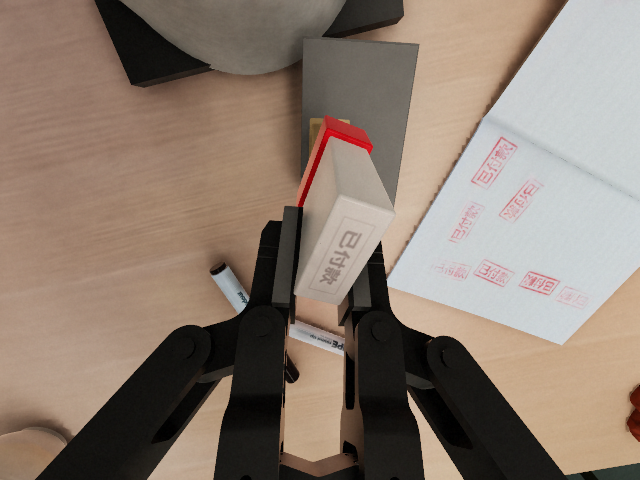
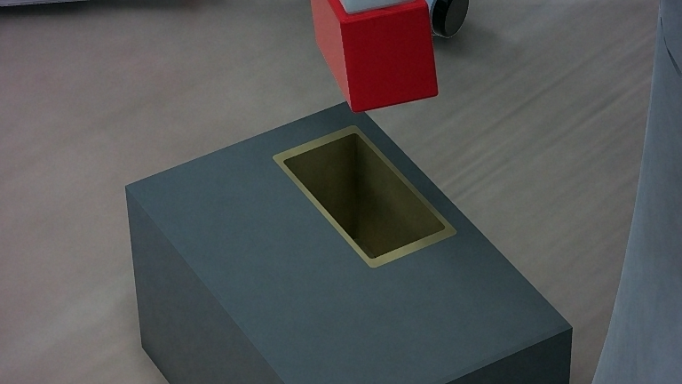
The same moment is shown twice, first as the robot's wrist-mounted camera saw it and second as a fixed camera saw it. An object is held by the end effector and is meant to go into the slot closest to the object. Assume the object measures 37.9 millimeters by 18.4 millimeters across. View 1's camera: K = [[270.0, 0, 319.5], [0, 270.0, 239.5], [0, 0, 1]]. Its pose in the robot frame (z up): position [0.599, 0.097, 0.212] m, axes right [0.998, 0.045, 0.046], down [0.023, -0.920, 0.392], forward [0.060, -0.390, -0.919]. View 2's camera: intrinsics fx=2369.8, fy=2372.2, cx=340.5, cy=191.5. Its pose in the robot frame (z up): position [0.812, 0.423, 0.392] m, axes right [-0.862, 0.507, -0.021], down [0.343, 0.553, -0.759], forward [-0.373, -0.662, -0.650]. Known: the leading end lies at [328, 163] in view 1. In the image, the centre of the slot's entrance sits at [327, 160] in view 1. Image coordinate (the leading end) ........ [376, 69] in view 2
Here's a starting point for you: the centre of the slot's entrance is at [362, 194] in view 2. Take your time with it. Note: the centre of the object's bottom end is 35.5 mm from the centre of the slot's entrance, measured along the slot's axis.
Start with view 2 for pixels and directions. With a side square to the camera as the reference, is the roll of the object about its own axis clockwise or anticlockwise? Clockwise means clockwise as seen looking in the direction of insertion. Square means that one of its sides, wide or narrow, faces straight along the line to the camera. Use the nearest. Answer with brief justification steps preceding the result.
Across its leading end, its midline runs from [333, 78] to [418, 61]
Square to the camera, that would run from [333, 75] to [419, 64]
So it's rolled about 10° anticlockwise
Answer: anticlockwise
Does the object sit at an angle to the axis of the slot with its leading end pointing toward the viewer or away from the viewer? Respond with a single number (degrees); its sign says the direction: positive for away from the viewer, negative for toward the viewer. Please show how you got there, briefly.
If it were straight, the object would be seen about 52° from end-on
It's seen about 65° from end-on
Its back end leans 65 - 52 = 13° away from the viewer, so its leading end points toward the viewer
Answer: -13
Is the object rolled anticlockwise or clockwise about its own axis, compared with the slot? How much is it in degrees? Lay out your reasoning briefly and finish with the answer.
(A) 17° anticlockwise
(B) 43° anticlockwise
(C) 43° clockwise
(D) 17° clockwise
Across its leading end, its midline runs from [333, 78] to [418, 61]
Matched to the slot, that would run from [338, 83] to [413, 56]
So it's rolled about 17° clockwise
Answer: D
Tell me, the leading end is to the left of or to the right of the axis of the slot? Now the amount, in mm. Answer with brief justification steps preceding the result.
Leading end at [376, 69], slot at [362, 194]
Gap along the axis ≈ 35.5 mm
Pushed straight in, it lands at [377, 197]
Its miss has a component of 14.8 px to the right
Scale that way ≈ 4.52 px/mm
Offset = 14.8 / 4.52 = 3.3 mm
Answer: right, 3.3 mm
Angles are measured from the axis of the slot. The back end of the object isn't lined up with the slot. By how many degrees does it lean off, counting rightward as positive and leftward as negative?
-6°
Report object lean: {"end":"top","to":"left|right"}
{"end":"top","to":"left"}
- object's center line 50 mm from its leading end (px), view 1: [335, 225]
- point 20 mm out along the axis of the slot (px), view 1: [330, 165]
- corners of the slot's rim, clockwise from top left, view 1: [312, 123], [347, 125], [341, 194], [310, 193]
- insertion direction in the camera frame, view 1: [-0.05, -0.39, 0.92]
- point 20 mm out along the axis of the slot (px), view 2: [361, 123]
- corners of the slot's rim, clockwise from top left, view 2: [281, 161], [355, 132], [447, 228], [370, 259]
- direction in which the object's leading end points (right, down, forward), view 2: [0.12, 0.88, 0.47]
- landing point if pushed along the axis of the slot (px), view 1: [324, 155]
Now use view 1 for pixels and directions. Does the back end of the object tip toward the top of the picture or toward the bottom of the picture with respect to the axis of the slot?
down
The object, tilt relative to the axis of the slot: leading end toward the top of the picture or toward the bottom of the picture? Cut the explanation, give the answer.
up
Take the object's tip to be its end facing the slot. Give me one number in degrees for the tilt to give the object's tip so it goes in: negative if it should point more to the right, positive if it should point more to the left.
+2°
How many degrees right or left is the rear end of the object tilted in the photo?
2° left.
